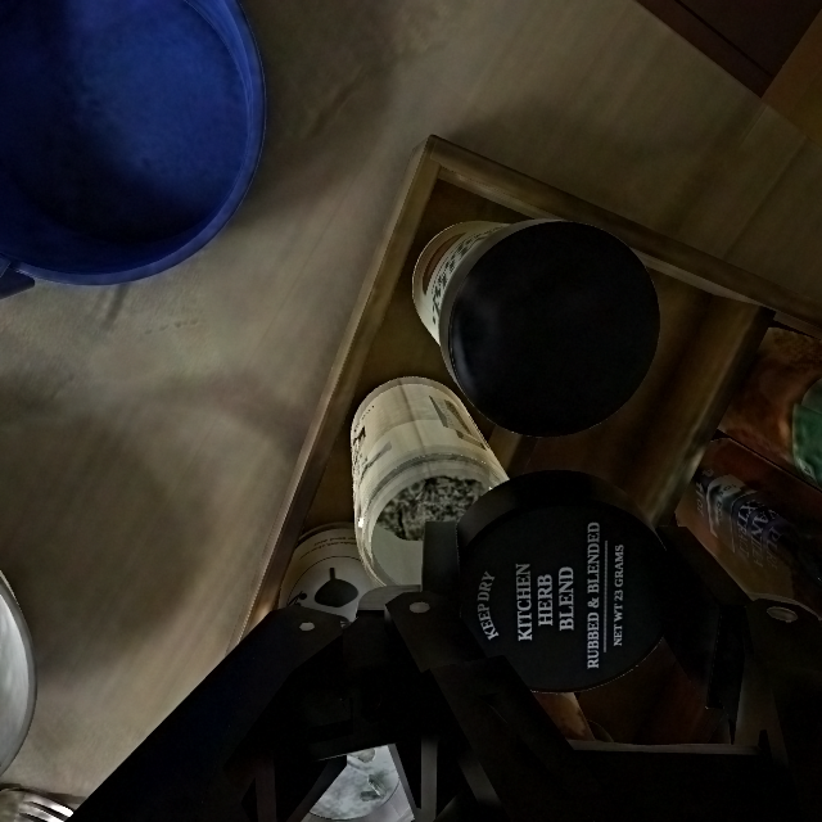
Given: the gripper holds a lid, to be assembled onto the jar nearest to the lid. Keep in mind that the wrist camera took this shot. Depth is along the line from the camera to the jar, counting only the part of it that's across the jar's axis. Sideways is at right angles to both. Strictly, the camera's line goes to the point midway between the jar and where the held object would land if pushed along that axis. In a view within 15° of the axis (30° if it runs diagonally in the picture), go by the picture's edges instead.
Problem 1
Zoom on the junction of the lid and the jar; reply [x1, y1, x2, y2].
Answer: [210, 312, 720, 822]
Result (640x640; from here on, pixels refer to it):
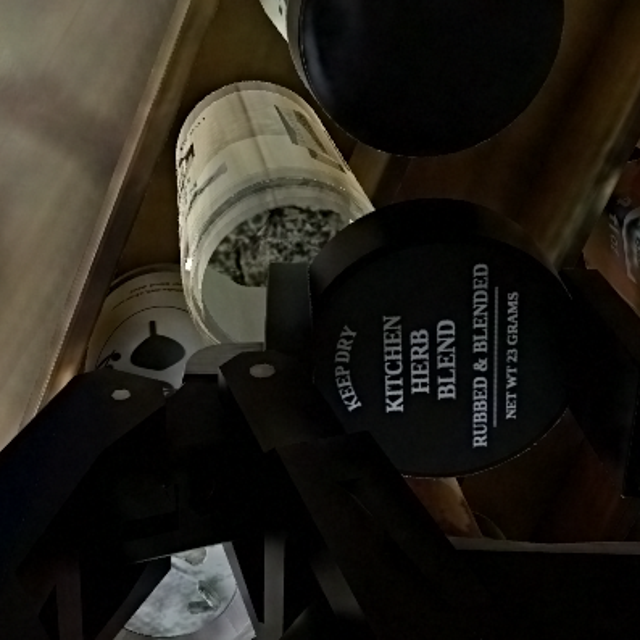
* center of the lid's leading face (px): [427, 319]
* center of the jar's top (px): [295, 294]
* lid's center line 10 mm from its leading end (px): [436, 350]
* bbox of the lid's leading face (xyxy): [295, 198, 562, 430]
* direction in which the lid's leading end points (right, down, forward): [0.02, -0.32, 0.95]
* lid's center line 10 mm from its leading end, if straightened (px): [443, 347]
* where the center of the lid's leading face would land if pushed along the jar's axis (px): [394, 264]
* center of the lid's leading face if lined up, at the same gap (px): [313, 354]

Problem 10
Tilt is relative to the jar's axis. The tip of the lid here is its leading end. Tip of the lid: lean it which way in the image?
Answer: Left

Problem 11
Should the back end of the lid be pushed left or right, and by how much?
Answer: Right, 7°
